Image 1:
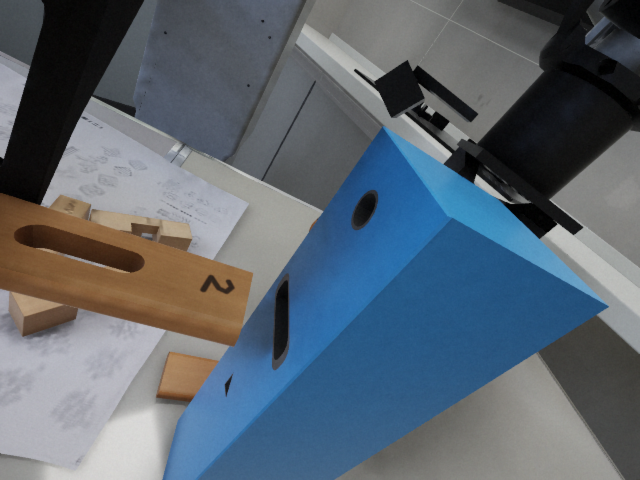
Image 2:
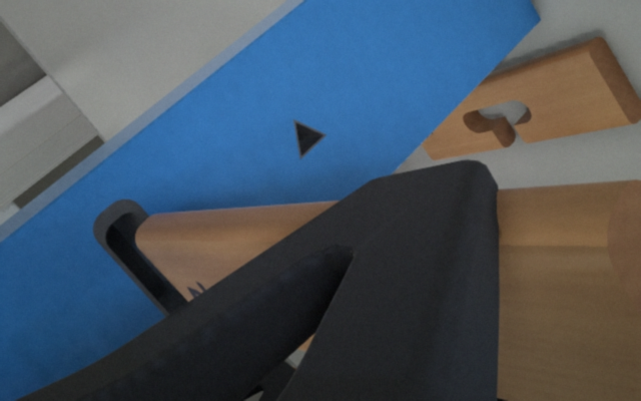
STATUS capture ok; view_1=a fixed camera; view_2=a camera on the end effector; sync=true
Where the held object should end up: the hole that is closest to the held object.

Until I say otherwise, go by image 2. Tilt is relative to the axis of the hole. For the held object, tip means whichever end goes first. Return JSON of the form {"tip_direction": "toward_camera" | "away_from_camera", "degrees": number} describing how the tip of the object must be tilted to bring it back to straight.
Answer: {"tip_direction": "away_from_camera", "degrees": 6.4}
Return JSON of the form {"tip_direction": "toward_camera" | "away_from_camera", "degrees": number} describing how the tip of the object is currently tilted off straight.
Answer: {"tip_direction": "toward_camera", "degrees": 6.4}
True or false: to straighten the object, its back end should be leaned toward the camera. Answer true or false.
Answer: true
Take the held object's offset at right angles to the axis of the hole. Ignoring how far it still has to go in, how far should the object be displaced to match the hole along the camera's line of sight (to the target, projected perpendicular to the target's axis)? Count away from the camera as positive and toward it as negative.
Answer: -2.2 mm
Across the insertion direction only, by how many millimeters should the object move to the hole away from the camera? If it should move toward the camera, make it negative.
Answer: -2.2 mm
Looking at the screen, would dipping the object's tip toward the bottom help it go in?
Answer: No
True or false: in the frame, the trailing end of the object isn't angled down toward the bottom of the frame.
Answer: True
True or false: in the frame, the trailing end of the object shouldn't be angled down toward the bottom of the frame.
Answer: False
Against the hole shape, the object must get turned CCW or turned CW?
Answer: CW
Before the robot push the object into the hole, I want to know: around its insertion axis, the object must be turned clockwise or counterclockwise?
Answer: Clockwise
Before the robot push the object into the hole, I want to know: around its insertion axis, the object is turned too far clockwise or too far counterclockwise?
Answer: Too far counterclockwise
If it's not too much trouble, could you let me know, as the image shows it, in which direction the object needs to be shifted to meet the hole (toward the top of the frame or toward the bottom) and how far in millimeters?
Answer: Toward the bottom of the frame, 1.0 mm
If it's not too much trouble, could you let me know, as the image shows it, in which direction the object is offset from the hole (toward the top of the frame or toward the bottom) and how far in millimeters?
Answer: Toward the top of the frame, 1.0 mm
